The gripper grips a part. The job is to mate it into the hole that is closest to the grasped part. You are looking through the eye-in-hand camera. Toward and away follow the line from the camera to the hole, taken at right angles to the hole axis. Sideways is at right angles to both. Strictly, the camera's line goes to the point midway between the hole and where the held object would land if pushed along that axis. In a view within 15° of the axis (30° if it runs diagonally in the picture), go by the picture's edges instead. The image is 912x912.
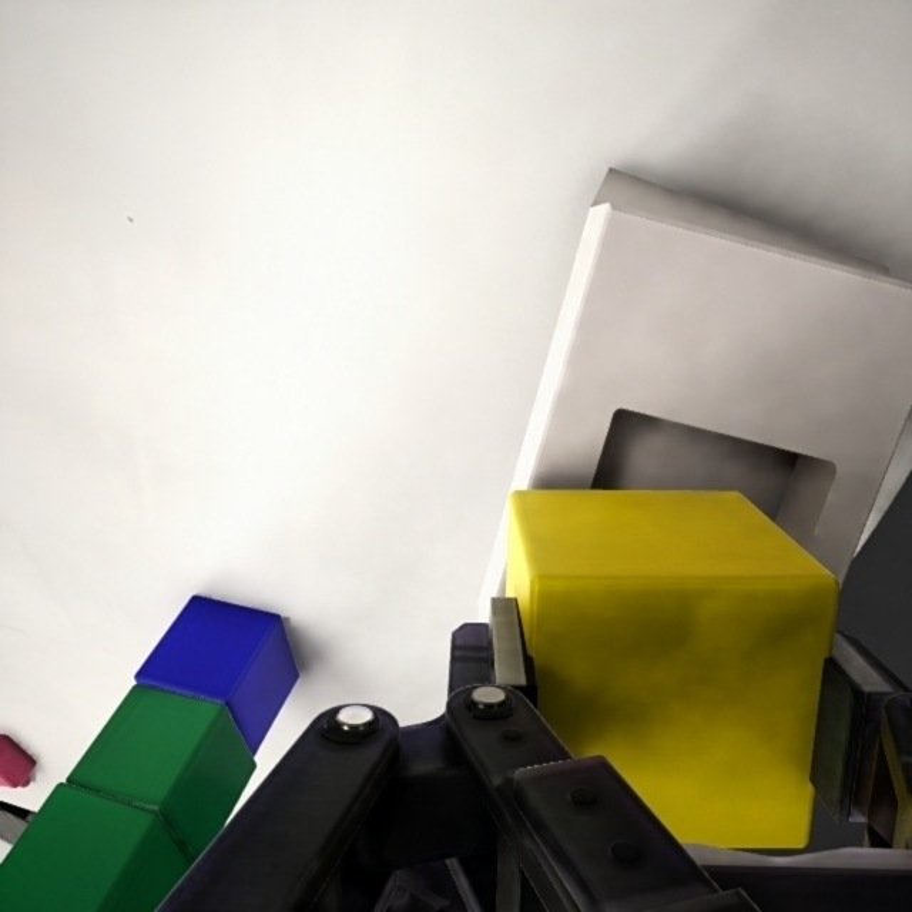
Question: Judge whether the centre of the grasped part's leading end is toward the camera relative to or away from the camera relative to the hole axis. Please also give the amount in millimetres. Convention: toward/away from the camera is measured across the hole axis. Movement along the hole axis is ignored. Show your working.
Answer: Leading end at (618, 599), hole at (691, 543)
Gap along the axis ≈ 5.2 mm
Pushed straight in, it lands at (614, 589)
Its miss has a component of 5.4 px away from the camera
Scale that way ≈ 4.19 px/mm
Offset = 5.4 / 4.19 = 1.3 mm
Final answer: away, 1.3 mm

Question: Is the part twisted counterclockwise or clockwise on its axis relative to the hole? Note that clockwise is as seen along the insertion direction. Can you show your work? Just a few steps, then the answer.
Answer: Across its leading end, its midline runs from (505, 597) to (732, 600)
Matched to the hole, that would run from (509, 572) to (726, 625)
So it's rolled about 14° counterclockwise
Final answer: counterclockwise

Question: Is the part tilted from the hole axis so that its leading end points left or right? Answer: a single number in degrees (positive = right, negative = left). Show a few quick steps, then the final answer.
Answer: Leading end at (618, 599)
30 mm back along its center line: (647, 663)
If it were straight, that would be at (646, 664)
The difference has a component of 1.7 px right
At about 5.43 px/mm, that's 1.7 / 5.43 = 0.3 mm
Its back end leans asin(0.3 / 30) = 1° that way, so its leading end points left
Final answer: -1

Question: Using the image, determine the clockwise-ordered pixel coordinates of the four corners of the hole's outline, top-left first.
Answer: (615, 405), (840, 463), (761, 671), (549, 619)

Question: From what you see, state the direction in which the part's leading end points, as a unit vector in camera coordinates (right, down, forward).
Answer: [0.01, -0.24, 0.97]
